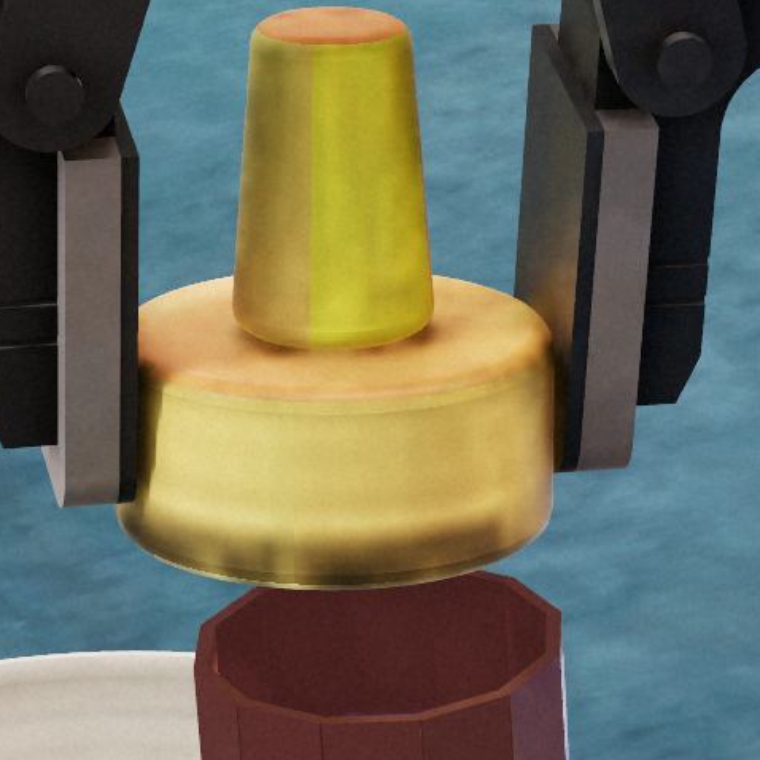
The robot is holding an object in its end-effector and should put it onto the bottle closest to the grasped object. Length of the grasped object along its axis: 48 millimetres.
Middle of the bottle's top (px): (378, 639)
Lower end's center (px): (334, 521)
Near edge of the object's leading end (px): (340, 596)
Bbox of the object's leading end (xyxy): [116, 452, 550, 596]
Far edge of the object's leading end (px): (328, 452)
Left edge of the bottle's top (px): (192, 653)
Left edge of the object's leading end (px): (116, 524)
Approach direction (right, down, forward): [0.06, 0.91, 0.40]
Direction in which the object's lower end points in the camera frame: [0.00, 0.95, 0.31]
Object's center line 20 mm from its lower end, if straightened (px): (319, 324)
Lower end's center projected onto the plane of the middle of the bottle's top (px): (342, 628)

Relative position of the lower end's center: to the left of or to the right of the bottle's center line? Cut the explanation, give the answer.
Left

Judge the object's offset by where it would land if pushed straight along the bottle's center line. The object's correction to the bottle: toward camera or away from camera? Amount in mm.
Toward camera, 2.8 mm.

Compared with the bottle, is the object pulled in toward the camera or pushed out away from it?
Pushed out

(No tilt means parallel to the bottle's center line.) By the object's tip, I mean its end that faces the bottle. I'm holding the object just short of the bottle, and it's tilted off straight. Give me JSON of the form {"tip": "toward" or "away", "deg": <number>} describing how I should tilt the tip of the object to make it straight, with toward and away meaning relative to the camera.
{"tip": "away", "deg": 5.2}

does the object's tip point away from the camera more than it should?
no
